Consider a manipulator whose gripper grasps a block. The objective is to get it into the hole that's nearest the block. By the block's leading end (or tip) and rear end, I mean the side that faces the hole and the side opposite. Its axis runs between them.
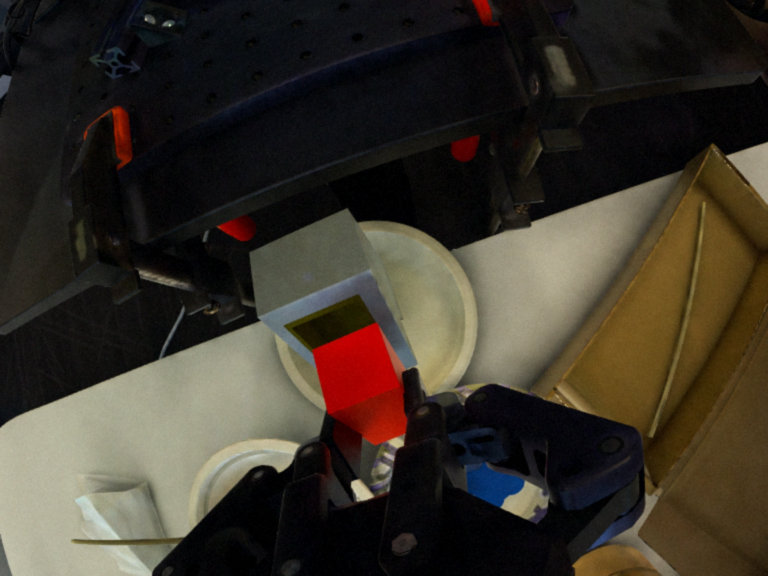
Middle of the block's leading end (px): x=366, y=364
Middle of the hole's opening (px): x=347, y=342
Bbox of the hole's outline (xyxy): [291, 300, 391, 374]
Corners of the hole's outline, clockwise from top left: x=291, y=327, x=357, y=300, x=391, y=354, x=339, y=374
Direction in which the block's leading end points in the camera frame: [-0.30, -0.74, 0.61]
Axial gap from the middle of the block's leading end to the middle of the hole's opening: 14.9 mm
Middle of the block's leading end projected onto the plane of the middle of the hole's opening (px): x=357, y=337
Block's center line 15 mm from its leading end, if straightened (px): x=376, y=393
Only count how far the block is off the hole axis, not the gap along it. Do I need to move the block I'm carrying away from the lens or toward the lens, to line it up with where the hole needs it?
I need to move it away from the lens.
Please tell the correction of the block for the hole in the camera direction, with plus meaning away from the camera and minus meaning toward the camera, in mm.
+2.2 mm
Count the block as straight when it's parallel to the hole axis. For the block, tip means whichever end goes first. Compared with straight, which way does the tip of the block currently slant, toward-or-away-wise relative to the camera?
Away from the camera
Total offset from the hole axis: 6.2 mm
